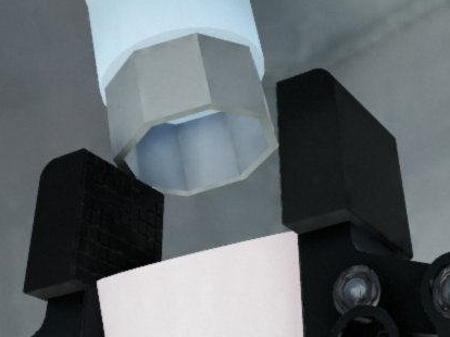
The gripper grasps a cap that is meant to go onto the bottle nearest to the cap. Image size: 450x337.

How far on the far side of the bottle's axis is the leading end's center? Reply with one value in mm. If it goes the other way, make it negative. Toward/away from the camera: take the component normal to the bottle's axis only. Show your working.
Leading end at (218, 253), bottle at (198, 152)
Gap along the axis ≈ 19.6 mm
Pushed straight on, it lands at (192, 123)
Its miss has a component of 30.2 px towards the camera
Scale that way ≈ 3.75 px/mm
Offset = 30.2 / 3.75 = 8.1 mm
Answer: -8.1

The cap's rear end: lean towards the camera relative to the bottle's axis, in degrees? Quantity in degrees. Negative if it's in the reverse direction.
-22
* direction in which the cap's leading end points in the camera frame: [-0.23, -0.93, 0.29]
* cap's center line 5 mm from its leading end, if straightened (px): (226, 291)
